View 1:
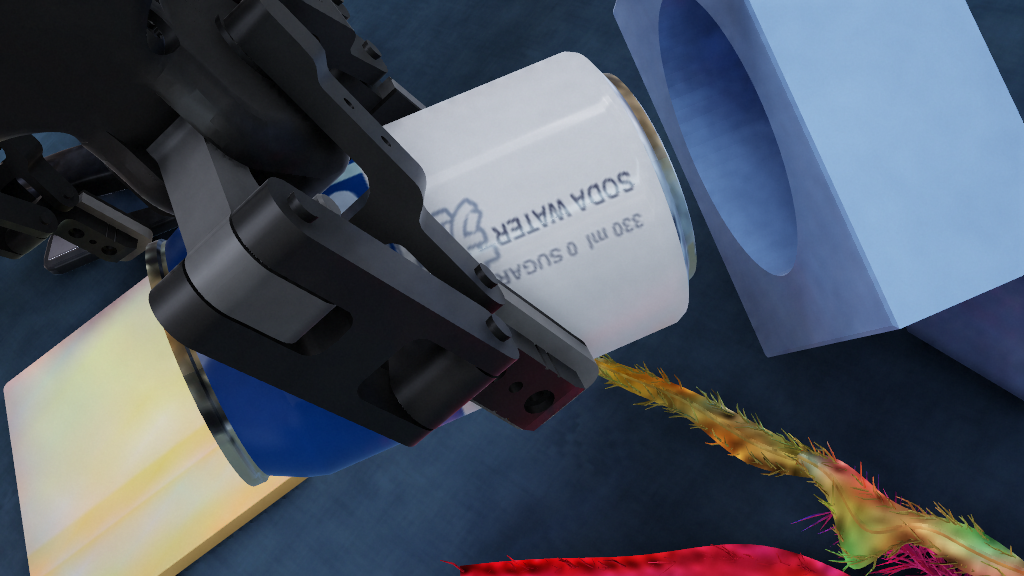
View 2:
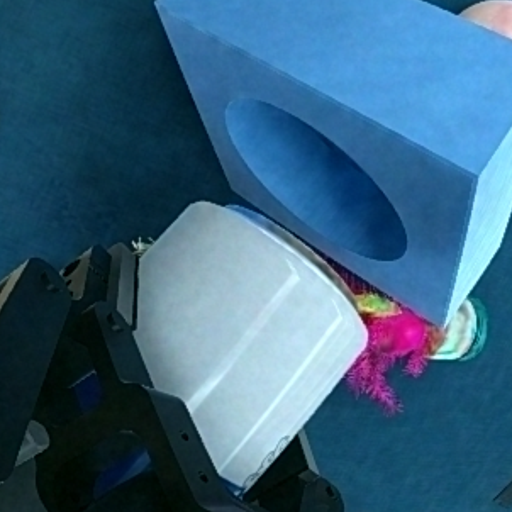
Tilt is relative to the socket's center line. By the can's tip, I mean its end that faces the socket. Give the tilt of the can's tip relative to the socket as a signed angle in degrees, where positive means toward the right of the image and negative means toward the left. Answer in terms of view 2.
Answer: -2°
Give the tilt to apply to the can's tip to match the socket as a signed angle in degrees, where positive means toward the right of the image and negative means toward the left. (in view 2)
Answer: +2°
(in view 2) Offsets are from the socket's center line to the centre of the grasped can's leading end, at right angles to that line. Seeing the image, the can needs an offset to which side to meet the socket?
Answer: The left
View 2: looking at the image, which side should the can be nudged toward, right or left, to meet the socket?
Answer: left
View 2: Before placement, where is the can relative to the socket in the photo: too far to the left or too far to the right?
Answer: It's too far to the right.
